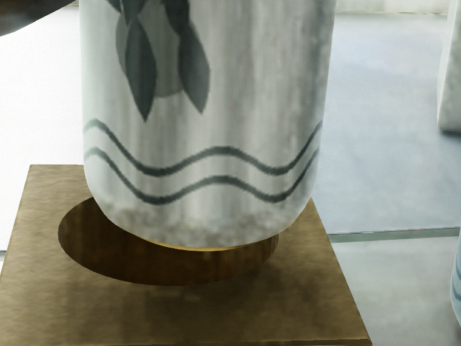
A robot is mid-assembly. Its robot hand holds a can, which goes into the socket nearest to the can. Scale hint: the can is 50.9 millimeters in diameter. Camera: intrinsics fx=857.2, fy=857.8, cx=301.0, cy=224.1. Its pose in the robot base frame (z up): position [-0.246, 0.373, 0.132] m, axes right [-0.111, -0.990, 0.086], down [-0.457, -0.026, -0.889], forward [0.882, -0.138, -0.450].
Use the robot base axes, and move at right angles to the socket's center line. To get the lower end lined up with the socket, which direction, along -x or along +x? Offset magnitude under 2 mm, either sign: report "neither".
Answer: +x
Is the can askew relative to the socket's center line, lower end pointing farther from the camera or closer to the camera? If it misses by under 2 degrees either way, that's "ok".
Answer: ok
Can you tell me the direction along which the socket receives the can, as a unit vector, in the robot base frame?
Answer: [0.00, 0.00, -1.00]
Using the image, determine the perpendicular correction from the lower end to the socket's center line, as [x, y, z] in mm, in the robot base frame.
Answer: [7.0, 6.7, 0.0]
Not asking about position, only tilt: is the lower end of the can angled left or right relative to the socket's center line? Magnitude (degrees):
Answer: 0 degrees
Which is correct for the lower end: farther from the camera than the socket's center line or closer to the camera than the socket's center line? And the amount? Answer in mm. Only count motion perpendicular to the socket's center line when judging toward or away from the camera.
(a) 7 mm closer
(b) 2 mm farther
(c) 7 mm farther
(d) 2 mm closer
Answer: a
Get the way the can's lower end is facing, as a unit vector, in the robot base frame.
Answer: [0.01, 0.00, -1.00]
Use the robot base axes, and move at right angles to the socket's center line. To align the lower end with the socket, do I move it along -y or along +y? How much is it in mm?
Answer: 7 mm +y
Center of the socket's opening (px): (170, 229)
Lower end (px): (200, 210)
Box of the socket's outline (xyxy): [58, 184, 278, 286]
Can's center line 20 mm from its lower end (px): (203, 128)
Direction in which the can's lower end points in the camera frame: [-0.09, 0.88, 0.46]
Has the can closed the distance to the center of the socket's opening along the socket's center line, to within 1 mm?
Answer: No
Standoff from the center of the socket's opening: 9 mm
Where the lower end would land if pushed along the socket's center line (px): (199, 244)
